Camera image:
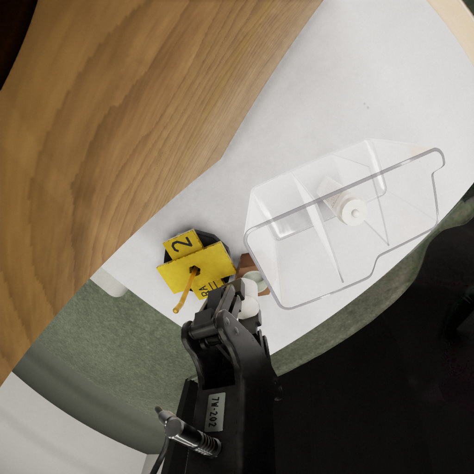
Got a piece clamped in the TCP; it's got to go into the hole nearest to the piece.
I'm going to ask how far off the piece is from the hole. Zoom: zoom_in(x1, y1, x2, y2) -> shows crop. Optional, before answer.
zoom_in(190, 230, 290, 330)
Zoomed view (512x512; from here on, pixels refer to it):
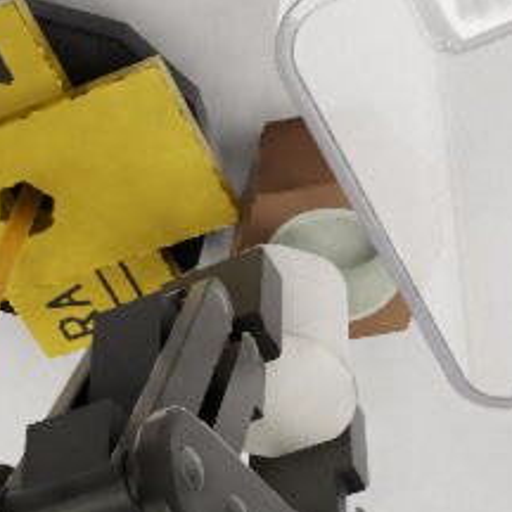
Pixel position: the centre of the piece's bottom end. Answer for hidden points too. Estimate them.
(279, 298)
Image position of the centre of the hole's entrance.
(333, 267)
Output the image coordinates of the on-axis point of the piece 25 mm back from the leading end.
(274, 395)
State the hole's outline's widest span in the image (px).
129 px
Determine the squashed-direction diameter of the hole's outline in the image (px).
104 px
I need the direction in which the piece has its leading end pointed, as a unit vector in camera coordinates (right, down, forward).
[0.06, -0.43, 0.90]
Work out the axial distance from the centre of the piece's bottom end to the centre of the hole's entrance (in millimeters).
16 mm
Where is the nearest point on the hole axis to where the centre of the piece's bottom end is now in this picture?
(331, 321)
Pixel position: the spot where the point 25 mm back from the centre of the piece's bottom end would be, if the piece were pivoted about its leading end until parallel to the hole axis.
(270, 394)
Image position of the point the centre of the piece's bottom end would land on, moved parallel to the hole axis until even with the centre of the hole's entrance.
(284, 244)
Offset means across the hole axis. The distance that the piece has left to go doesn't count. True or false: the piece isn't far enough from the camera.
True
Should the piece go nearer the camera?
No
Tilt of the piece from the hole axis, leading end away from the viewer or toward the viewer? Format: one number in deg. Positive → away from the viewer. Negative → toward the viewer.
0
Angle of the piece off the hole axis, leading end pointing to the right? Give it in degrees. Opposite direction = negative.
-1
